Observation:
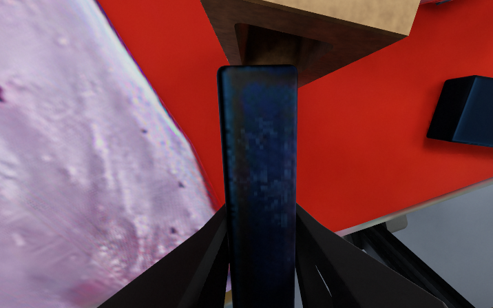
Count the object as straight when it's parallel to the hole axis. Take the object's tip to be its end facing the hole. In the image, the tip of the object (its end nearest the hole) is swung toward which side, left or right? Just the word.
left

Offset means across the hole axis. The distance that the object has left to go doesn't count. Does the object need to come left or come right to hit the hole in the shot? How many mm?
Right, 8 mm

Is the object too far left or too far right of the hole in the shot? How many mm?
Left, 8 mm

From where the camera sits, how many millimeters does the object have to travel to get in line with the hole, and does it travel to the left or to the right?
8 mm, to the right

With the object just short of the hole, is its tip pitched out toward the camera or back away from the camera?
Back away from the camera

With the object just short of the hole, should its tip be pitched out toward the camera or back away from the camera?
Out toward the camera

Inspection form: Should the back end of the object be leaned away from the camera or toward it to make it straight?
The back end should be leaned 2° away from the camera.

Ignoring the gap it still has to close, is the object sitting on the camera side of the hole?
No

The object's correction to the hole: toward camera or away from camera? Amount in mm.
Toward camera, 6 mm.
